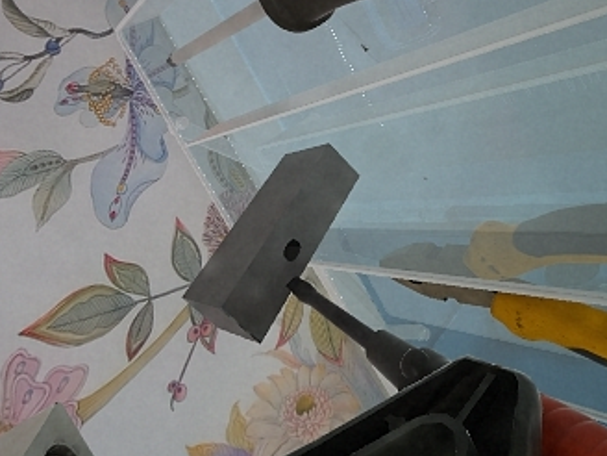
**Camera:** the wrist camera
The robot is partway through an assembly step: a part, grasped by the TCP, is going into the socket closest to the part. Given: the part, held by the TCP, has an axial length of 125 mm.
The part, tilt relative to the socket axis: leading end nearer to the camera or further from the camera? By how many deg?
Further, 6°
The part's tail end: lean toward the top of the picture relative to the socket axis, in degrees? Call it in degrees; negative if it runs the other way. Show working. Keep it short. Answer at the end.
Leading end at (290,281)
50 mm back along its center line: (382,349)
If it were straight, that would be at (405,298)
The difference has a component of 52.3 px toward the bottom of the picture
At about 4.91 px/mm, that's 52.3 / 4.91 = 10.7 mm
Its tail end leans asin(10.7 / 50) = 12° that way, so its leading end points toward the top of the picture
Final answer: -12
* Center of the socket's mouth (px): (292,250)
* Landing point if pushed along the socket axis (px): (287,281)
